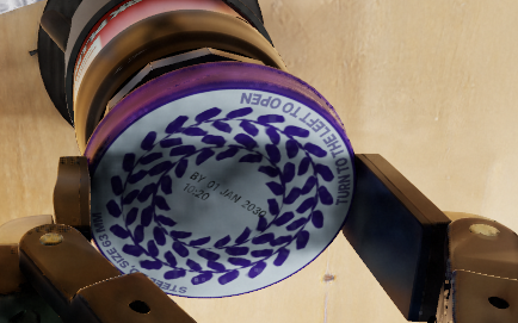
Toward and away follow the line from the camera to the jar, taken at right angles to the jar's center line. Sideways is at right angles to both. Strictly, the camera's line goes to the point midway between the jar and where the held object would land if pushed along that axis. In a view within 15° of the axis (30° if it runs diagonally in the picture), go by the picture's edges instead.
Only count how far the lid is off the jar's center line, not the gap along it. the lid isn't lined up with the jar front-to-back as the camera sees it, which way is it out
forward, toward the camera
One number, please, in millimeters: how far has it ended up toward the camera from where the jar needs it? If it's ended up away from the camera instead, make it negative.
+2.4 mm
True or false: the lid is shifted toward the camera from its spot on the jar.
True
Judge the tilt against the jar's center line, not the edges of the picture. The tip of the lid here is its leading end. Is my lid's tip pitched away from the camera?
No.
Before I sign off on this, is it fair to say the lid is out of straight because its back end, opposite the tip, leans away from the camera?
Yes
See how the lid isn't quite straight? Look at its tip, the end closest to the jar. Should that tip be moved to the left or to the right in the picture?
Left
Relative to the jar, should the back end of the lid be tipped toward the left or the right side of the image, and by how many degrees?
Toward the right side, 5 degrees
